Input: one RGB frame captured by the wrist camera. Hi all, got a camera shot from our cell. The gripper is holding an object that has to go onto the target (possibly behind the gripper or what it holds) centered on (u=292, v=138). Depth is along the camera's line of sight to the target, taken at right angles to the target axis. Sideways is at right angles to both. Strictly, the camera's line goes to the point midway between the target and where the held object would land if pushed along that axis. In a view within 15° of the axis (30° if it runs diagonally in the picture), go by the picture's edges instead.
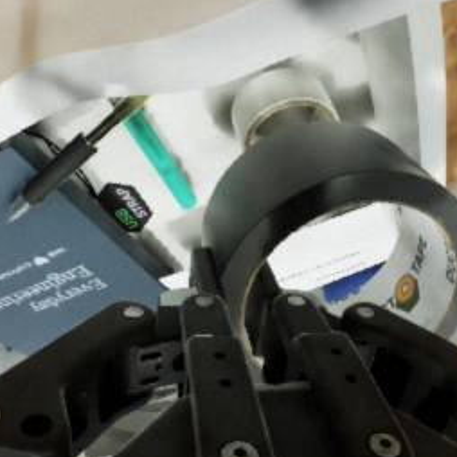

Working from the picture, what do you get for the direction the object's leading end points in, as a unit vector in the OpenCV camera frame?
[-0.01, -0.54, 0.84]

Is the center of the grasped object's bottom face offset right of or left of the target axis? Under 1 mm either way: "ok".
Left

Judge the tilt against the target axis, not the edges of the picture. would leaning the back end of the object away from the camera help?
yes

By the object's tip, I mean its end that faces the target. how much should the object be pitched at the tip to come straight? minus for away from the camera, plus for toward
+24°

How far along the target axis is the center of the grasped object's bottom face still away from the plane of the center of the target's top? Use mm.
48.4 mm

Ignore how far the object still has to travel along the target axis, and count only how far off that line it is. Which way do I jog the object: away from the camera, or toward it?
toward

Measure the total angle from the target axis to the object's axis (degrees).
25°
